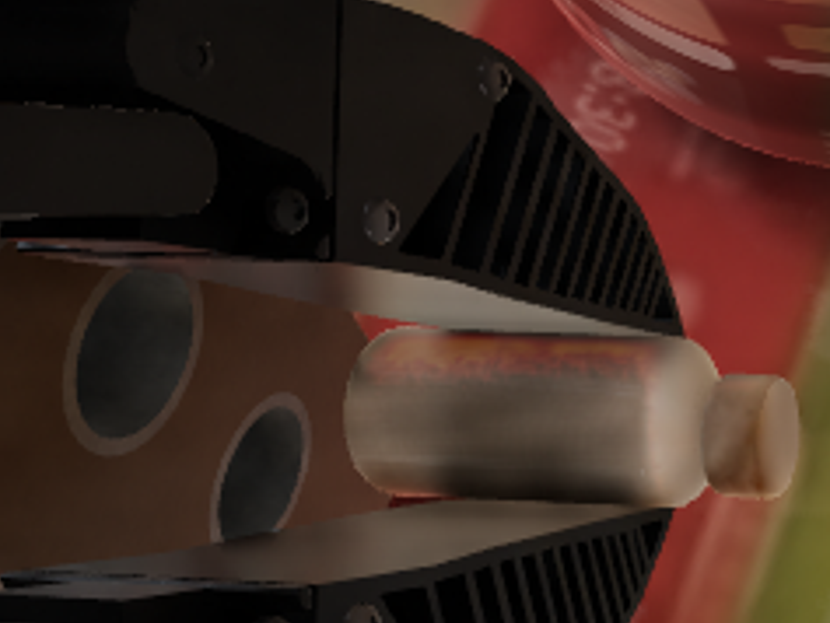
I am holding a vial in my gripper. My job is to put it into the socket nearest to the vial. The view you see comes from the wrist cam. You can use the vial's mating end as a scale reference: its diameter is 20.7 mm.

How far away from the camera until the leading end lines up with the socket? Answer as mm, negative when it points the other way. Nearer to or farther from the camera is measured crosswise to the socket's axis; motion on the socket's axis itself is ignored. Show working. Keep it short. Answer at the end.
Leading end at [390, 410], socket at [137, 351]
Gap along the axis ≈ 29.4 mm
Pushed straight in, it lands at [138, 352]
Its miss has a component of 1.3 px away from the camera
Scale that way ≈ 4.88 px/mm
Offset = 1.3 / 4.88 = 0.3 mm
Answer: -0.3
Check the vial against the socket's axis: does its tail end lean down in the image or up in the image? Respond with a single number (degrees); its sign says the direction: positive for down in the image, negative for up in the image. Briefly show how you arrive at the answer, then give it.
Leading end at [390, 410]
30 mm back along its center line: [628, 421]
If it were straight, that would be at [638, 467]
The difference has a component of 42.6 px up in the image
At about 8.2 px/mm, that's 42.6 / 8.2 = 5.2 mm
Its tail end leans asin(5.2 / 30) = 10° that way, so its leading end points down in the image
Answer: -10
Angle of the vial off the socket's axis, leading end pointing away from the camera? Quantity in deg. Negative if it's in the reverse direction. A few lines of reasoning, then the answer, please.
If it were straight, the vial would be seen about 69° from end-on
It's seen about 57° from end-on
Its tail end leans 69 - 57 = 12° toward the camera, so its leading end points away from the camera
Answer: +12
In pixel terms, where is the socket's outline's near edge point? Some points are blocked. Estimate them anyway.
[82, 338]
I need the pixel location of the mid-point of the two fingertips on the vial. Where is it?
[574, 418]
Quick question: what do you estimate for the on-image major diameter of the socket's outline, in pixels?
183
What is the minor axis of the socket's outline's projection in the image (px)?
105
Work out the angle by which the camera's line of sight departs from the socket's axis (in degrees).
61
